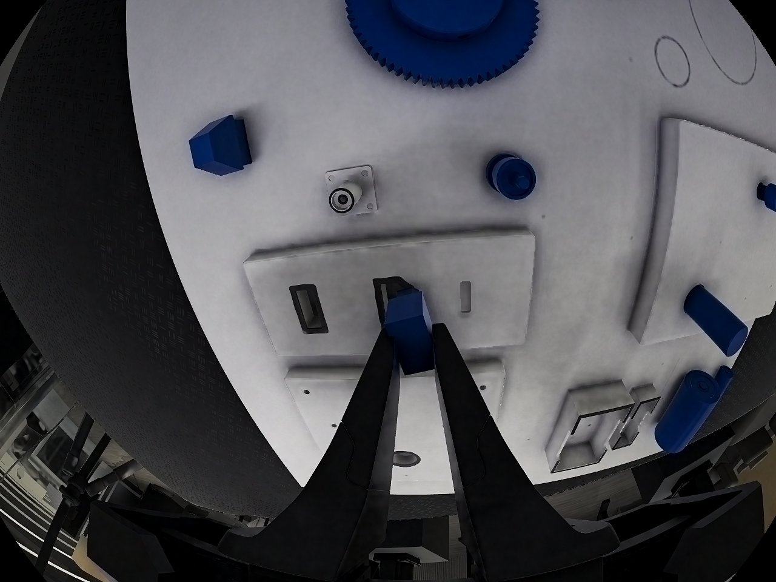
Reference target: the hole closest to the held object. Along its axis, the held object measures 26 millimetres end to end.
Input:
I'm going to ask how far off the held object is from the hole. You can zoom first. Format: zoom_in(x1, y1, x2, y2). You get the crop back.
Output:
zoom_in(320, 270, 460, 410)
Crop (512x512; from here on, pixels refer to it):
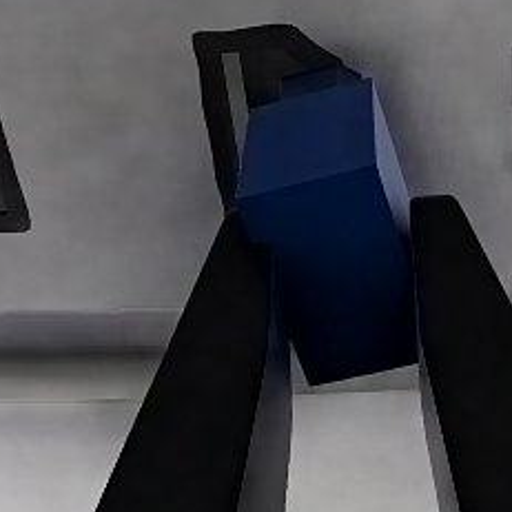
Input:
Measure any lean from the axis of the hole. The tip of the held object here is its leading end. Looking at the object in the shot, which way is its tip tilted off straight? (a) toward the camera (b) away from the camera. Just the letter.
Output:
b
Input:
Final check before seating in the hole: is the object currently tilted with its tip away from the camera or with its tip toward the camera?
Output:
It is tilted with its tip 4° away from the camera.
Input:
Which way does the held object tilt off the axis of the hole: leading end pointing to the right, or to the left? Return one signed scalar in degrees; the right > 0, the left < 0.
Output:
-1
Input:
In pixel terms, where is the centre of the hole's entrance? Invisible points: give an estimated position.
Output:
[277, 125]
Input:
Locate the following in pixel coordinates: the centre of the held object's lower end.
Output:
[341, 135]
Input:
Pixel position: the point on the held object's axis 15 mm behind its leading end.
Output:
[341, 212]
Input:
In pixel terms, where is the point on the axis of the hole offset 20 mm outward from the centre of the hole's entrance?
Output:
[261, 238]
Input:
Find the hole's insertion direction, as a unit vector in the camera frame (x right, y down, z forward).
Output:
[0.09, -0.49, 0.87]
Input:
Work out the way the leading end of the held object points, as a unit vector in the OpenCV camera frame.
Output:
[0.07, -0.43, 0.90]
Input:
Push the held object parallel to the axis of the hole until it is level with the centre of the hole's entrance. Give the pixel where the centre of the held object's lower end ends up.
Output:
[342, 123]
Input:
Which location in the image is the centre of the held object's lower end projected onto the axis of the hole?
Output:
[275, 137]
